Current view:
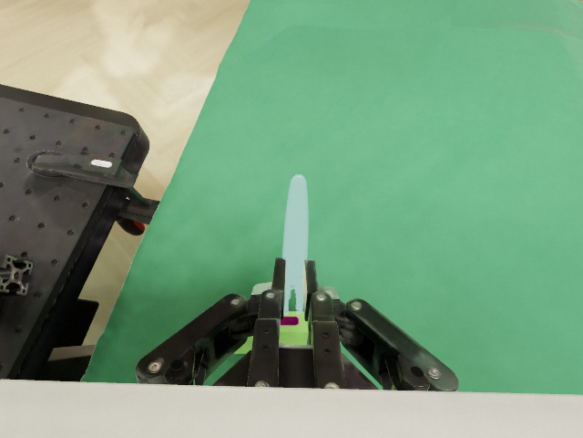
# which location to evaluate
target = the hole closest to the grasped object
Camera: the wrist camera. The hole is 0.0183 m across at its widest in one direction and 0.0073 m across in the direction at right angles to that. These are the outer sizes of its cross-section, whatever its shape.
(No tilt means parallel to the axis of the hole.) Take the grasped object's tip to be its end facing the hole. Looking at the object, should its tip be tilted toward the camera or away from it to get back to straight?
away
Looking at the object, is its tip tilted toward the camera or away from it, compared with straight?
toward
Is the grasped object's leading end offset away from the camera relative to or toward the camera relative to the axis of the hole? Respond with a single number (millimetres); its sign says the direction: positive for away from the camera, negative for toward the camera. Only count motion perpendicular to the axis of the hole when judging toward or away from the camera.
+1.7
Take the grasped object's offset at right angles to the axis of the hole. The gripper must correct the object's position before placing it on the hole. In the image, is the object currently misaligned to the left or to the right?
To the right
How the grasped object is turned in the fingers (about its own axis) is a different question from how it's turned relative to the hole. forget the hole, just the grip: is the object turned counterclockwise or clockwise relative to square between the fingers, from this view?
counterclockwise
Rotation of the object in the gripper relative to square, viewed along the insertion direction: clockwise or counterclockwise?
Counterclockwise
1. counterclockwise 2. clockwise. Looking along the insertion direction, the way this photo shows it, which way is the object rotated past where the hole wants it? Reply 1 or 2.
1
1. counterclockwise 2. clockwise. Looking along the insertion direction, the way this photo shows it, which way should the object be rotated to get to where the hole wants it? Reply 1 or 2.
2
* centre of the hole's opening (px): (286, 320)
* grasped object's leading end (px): (292, 311)
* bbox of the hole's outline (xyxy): [274, 316, 297, 325]
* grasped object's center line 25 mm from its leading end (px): (293, 287)
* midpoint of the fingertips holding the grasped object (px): (294, 270)
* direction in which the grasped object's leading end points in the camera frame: [-0.03, 0.85, 0.52]
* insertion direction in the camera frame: [-0.03, 0.76, 0.65]
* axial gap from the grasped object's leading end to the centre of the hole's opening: 11.1 mm
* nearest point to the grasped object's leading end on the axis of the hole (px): (286, 313)
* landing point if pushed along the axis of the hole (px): (291, 319)
